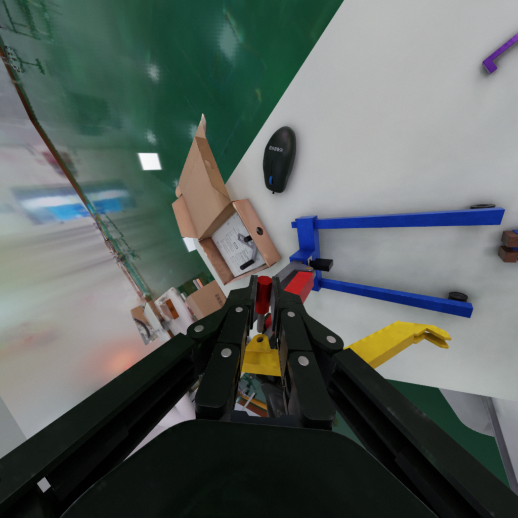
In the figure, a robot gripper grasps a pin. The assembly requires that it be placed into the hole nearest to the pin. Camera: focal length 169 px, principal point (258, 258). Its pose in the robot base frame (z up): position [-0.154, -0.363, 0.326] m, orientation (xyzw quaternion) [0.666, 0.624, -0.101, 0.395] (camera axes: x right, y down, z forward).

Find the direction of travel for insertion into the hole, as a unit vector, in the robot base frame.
[1.00, 0.00, 0.02]
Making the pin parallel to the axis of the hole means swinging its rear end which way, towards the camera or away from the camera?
Away
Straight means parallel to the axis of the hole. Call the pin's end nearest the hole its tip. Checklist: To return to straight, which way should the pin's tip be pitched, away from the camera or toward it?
The tip should be pitched 9° toward the camera.
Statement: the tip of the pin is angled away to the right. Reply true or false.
false
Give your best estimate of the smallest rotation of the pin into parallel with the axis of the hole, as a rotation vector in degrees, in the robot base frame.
[0, 5, 15]
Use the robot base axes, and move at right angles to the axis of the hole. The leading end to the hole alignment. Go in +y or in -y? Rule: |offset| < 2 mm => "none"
-y
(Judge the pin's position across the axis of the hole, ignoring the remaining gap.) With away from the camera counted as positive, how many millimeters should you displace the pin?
2.4 mm
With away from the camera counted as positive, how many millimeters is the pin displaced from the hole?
-2.4 mm
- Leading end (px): (259, 331)
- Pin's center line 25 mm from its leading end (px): (261, 310)
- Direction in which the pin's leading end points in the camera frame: [-0.06, 0.89, 0.44]
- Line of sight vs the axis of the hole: 45 degrees
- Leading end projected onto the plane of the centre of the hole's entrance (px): (262, 340)
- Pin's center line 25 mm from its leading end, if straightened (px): (254, 308)
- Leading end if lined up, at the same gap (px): (257, 329)
